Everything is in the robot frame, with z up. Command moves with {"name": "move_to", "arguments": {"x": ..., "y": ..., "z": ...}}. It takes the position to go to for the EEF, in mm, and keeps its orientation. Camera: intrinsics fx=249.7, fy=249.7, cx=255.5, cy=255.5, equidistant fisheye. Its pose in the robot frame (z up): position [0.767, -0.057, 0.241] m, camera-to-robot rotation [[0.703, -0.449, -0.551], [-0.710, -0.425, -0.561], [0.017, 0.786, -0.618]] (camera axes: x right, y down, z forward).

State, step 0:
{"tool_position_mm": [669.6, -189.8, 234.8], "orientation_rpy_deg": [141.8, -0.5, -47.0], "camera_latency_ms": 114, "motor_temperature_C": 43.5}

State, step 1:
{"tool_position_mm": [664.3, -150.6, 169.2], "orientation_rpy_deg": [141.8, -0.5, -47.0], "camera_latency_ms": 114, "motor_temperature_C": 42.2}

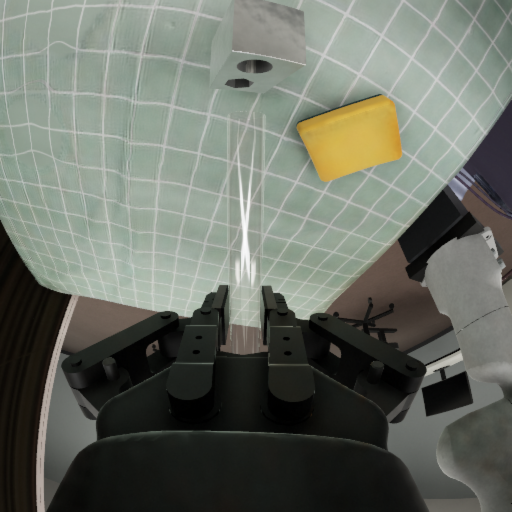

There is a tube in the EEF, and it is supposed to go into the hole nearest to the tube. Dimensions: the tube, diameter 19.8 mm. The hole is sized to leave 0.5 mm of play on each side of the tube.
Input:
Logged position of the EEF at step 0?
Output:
[669.6, -189.8, 234.8]
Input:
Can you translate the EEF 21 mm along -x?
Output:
{"name": "move_to", "arguments": {"x": 643.3, "y": -150.6, "z": 169.2}}
